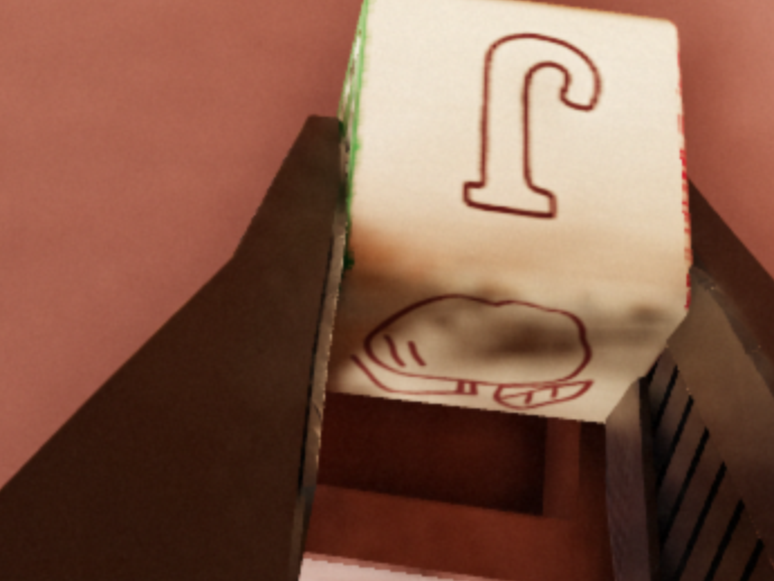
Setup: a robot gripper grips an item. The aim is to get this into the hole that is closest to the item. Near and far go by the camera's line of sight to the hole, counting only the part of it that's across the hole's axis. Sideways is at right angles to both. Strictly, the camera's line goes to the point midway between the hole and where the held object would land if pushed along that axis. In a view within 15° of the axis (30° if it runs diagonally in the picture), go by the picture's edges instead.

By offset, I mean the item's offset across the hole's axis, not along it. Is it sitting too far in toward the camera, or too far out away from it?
Too far out away from it

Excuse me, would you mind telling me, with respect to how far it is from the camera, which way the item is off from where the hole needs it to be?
Too far from the camera

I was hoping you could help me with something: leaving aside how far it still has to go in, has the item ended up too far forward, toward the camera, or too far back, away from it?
back

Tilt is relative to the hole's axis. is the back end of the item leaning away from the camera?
yes

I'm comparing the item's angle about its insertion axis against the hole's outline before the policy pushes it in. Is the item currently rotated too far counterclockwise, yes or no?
Yes.

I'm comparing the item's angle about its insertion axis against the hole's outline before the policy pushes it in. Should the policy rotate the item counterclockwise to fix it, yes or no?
No.
